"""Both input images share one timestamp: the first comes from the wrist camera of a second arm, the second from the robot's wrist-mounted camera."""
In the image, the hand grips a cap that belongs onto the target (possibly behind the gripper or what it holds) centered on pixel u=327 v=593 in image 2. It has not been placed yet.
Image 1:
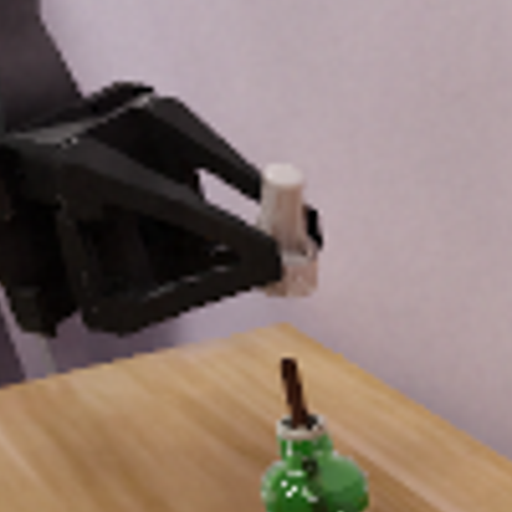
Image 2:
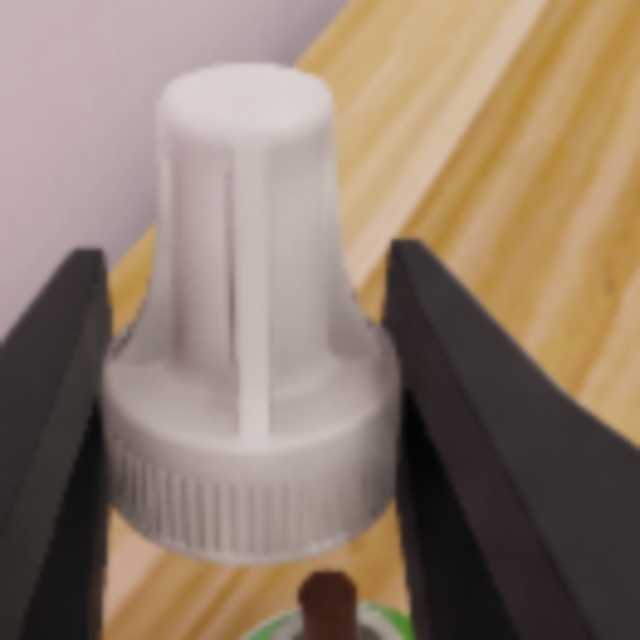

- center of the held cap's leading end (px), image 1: [279, 276]
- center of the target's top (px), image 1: [287, 360]
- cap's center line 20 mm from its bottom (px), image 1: [282, 228]
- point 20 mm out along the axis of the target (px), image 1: [276, 310]
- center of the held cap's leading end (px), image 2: [252, 469]
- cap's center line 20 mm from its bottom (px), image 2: [249, 301]
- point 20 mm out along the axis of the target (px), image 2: [319, 519]
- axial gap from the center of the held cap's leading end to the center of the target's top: 31.2 mm
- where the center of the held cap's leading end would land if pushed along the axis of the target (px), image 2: [276, 594]
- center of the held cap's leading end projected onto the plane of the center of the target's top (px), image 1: [296, 355]
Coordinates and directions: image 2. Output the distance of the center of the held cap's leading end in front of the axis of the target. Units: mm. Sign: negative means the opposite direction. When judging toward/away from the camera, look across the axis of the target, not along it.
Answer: -0.8
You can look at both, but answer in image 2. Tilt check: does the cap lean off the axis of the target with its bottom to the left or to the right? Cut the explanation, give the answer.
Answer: left
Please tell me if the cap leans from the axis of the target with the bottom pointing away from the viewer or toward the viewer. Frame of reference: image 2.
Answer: toward
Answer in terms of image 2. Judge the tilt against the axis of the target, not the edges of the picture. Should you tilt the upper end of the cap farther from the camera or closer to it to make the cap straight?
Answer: closer
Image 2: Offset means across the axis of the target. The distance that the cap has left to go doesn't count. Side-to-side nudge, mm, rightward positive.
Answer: 6.1 mm
